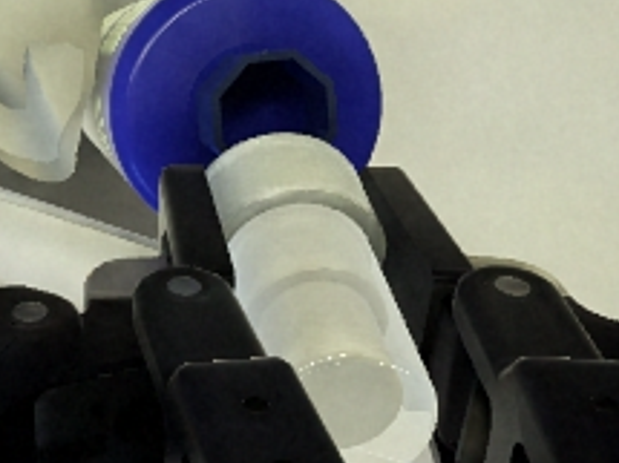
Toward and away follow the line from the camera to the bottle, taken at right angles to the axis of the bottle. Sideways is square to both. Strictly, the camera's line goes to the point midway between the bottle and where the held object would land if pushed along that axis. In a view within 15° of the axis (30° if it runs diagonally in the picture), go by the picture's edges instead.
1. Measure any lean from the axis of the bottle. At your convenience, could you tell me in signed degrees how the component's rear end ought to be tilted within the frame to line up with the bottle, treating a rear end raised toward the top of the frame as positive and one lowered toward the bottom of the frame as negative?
+21°

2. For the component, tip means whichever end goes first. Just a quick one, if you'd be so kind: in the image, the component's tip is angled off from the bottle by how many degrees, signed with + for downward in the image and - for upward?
-21°

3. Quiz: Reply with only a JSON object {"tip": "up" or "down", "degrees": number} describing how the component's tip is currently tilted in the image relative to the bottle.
{"tip": "up", "degrees": 21}

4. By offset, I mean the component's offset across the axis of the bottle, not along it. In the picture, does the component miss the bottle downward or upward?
It misses downward in the picture.
